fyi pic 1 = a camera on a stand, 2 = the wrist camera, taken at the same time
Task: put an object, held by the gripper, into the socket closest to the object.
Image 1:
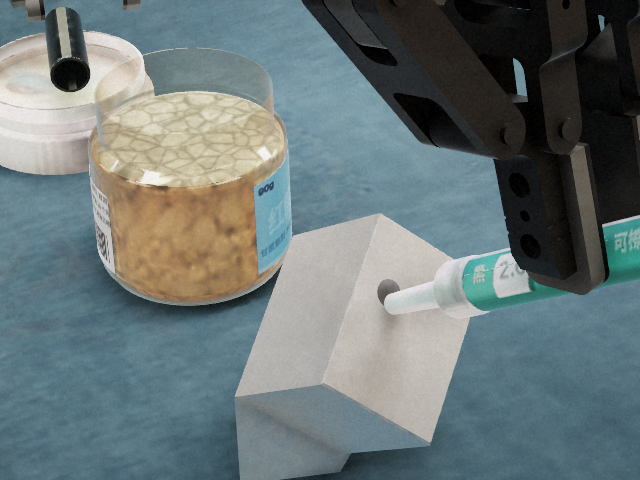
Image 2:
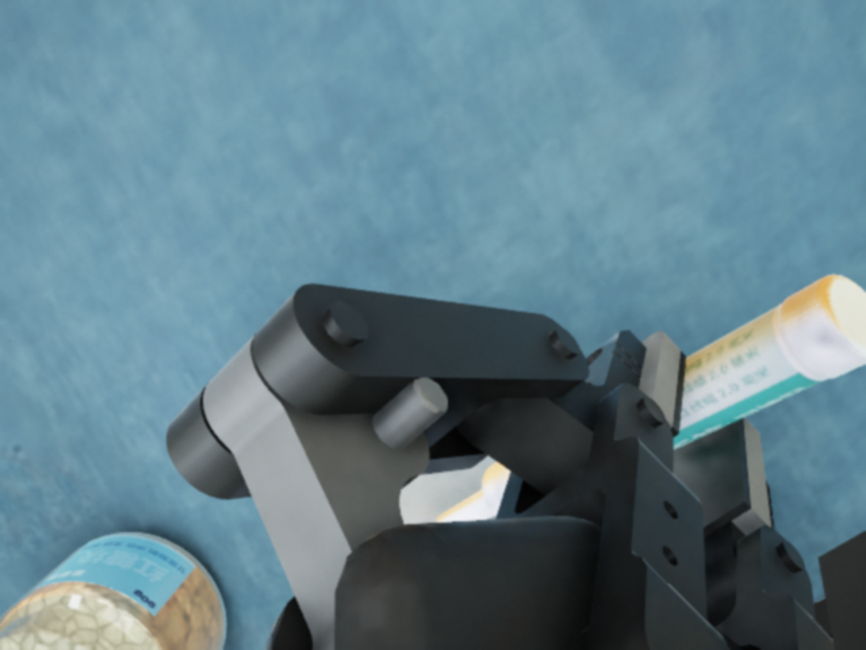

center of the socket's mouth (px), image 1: x=389, y=293
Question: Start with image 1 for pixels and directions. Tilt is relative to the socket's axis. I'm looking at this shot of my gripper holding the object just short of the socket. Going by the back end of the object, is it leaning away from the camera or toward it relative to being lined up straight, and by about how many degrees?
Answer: Toward the camera, 2°
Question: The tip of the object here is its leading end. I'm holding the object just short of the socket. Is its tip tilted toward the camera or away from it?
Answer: Away from the camera.
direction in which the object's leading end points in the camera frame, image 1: [-0.54, 0.16, 0.83]
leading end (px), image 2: x=444, y=524
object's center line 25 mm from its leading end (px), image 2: x=496, y=498
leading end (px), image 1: x=392, y=304
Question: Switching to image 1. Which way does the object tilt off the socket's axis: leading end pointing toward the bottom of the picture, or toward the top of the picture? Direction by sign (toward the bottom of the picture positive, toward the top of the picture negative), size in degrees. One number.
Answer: 1
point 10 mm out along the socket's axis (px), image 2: x=454, y=519
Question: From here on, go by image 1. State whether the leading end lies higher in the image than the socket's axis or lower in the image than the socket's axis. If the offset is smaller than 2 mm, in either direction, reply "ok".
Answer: lower
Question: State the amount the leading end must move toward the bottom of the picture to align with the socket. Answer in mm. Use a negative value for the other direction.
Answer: -3.2
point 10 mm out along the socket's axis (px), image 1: x=410, y=289
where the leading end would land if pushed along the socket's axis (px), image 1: x=390, y=304
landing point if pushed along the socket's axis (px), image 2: x=443, y=525
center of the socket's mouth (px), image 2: x=435, y=530
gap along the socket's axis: 0.8 mm
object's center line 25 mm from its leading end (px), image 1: x=445, y=292
